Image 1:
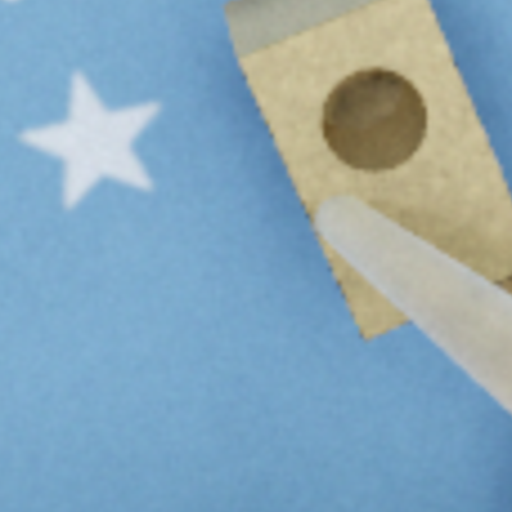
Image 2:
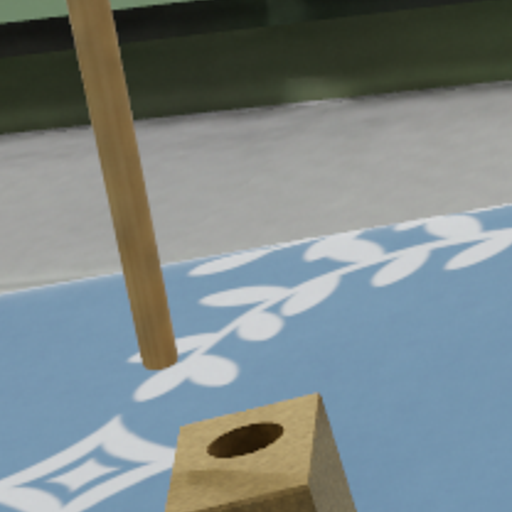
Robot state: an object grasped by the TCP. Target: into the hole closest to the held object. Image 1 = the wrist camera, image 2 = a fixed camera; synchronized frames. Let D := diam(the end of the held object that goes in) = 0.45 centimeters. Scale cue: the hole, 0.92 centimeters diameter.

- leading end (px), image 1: [340, 219]
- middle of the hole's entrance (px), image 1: [374, 120]
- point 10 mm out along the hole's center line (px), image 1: [384, 139]
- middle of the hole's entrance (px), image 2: [245, 440]
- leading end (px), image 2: [161, 365]
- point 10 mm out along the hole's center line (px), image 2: [221, 362]
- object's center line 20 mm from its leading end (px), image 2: [127, 199]
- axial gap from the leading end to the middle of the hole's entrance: 12.8 mm
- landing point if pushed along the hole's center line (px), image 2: [193, 466]
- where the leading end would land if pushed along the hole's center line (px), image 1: [329, 189]

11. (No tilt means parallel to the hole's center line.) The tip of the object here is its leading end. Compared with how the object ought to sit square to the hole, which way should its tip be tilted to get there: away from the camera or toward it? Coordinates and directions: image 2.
Away from the camera

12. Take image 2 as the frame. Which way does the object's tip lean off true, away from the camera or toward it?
Toward

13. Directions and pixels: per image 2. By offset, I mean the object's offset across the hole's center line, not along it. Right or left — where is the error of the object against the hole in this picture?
Left

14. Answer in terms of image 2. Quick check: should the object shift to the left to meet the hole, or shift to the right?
It should shift to the right.

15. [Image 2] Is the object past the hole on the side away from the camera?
No

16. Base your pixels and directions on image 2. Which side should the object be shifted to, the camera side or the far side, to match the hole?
The far side, 3.0 mm.

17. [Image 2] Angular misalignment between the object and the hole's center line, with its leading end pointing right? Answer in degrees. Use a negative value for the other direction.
-6

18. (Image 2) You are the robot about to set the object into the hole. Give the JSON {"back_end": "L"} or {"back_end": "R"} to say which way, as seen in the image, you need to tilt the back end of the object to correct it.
{"back_end": "L"}

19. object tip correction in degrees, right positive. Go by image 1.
3

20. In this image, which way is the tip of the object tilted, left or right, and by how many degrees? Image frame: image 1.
Left, 3 degrees
